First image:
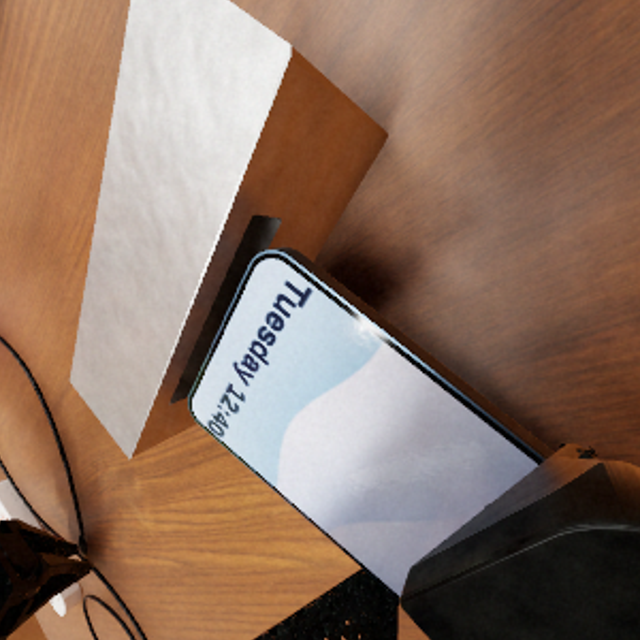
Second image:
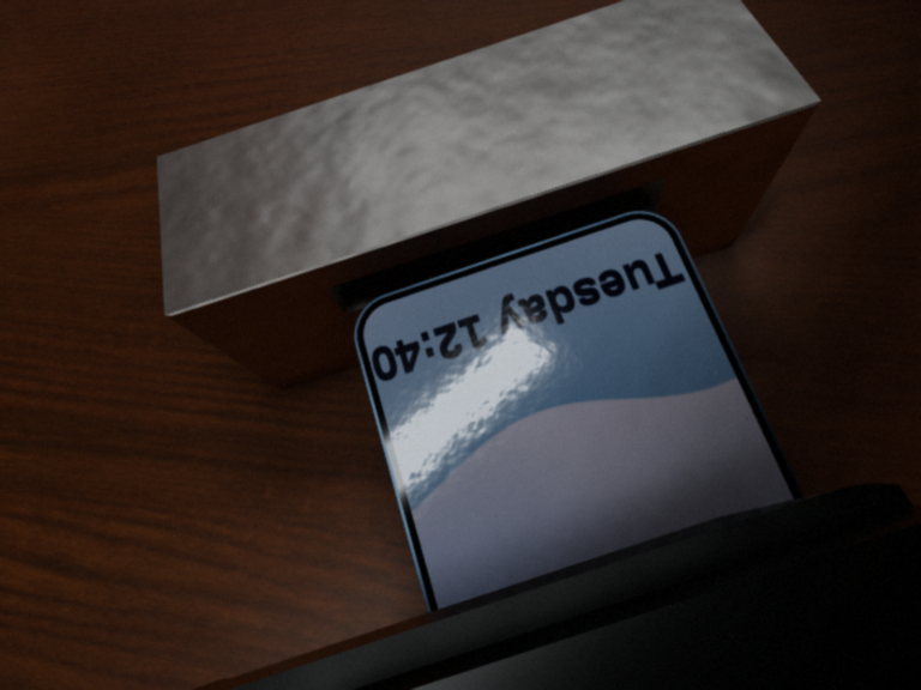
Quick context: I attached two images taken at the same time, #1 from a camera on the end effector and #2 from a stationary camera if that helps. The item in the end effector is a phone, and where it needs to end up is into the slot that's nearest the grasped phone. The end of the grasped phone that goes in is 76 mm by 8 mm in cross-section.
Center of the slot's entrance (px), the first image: (217, 326)
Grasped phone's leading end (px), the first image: (221, 335)
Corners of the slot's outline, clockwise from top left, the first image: (252, 214), (283, 218), (195, 393), (168, 405)
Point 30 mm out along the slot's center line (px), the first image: (276, 388)
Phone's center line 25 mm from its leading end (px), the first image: (278, 383)
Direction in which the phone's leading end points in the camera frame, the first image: [-0.77, -0.63, 0.09]
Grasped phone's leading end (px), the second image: (503, 259)
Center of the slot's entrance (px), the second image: (496, 249)
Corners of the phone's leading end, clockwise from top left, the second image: (363, 300), (645, 204), (637, 221), (372, 310)
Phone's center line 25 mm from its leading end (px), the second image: (540, 359)
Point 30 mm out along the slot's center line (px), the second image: (538, 360)
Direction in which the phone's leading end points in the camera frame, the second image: [-0.30, -0.92, 0.26]
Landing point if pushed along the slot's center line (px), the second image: (497, 244)
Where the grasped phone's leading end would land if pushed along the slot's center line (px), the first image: (212, 326)
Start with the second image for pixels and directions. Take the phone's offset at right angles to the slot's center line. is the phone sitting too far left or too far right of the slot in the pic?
too far right
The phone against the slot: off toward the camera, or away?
toward the camera
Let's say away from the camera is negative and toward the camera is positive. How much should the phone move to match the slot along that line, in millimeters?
-2.0 mm
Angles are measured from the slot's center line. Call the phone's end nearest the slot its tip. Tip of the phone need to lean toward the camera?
No
